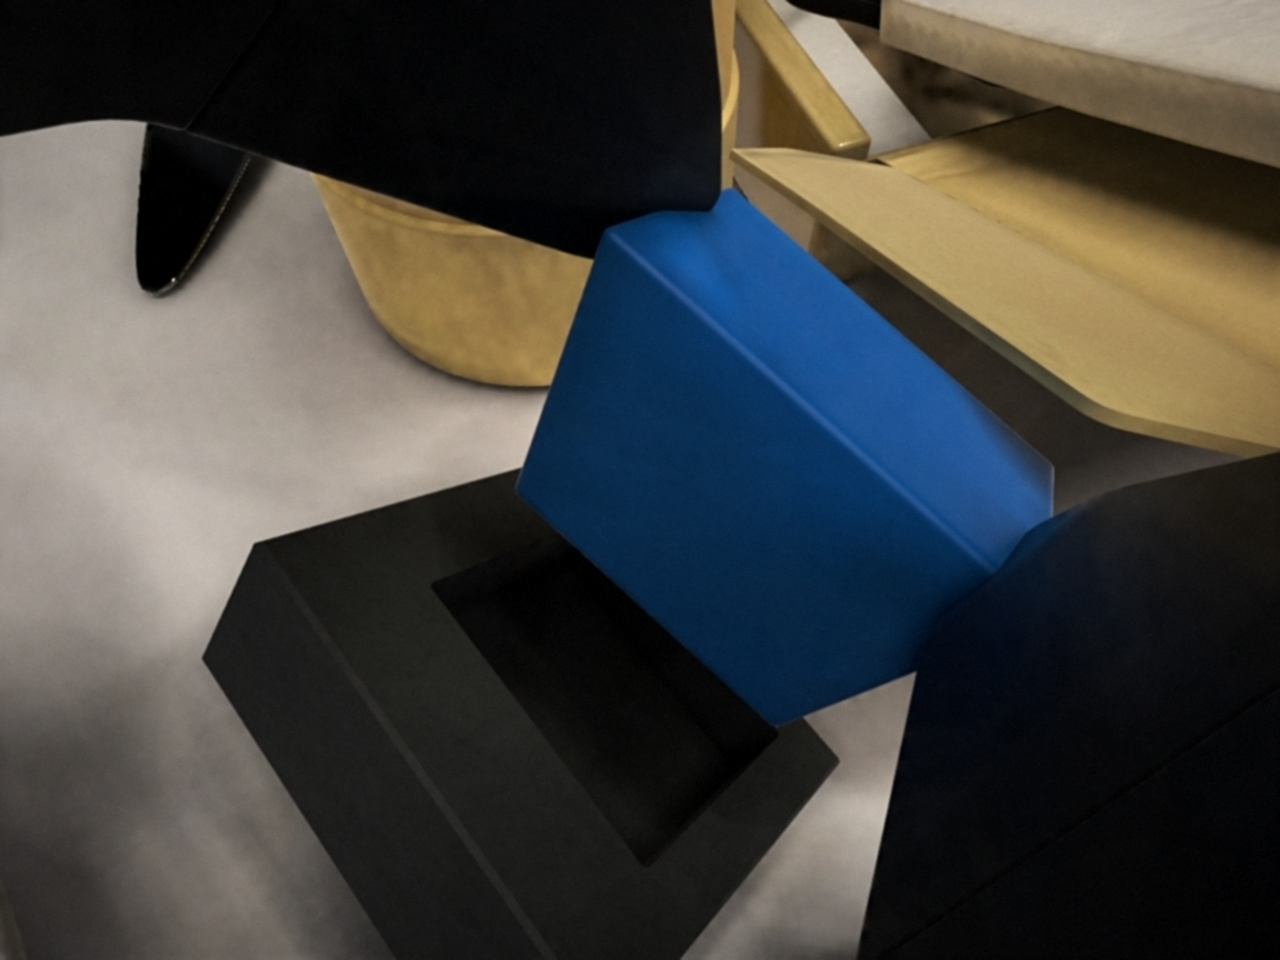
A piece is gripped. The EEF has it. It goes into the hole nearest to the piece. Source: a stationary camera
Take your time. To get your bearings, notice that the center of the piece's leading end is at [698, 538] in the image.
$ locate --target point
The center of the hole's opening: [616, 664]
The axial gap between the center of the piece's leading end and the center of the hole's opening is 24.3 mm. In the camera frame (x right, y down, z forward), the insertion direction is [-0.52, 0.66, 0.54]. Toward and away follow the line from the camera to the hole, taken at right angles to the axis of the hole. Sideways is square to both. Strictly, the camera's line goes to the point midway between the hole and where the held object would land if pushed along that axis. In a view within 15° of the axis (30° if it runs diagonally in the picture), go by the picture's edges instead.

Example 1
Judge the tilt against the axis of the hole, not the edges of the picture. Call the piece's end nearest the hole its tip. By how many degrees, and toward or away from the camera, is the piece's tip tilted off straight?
2 degrees, away from the camera.
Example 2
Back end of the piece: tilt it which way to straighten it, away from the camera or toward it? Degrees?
Away from the camera, 2°
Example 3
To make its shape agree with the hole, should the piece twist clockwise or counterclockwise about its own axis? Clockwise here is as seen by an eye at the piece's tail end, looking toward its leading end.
Clockwise
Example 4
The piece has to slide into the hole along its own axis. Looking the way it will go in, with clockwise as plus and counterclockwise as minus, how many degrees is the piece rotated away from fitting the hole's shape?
-14°
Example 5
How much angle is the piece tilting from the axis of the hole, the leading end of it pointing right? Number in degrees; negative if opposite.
-1
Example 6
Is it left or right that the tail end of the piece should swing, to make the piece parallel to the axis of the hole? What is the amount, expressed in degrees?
Left, 1 degree
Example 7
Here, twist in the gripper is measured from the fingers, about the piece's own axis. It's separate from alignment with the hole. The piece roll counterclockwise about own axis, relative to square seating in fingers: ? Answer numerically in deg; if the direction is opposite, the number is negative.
13
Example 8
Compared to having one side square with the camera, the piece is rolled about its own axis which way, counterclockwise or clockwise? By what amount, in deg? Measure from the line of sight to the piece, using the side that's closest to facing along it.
Counterclockwise, 3 degrees
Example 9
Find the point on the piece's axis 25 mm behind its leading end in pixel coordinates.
[839, 390]
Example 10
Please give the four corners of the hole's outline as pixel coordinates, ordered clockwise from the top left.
[427, 583], [596, 517], [780, 734], [645, 870]
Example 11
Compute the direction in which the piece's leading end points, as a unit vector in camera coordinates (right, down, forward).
[-0.53, 0.64, 0.56]
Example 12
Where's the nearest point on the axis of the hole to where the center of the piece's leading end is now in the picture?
[721, 551]
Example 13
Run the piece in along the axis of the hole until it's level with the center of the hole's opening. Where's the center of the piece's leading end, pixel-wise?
[595, 653]
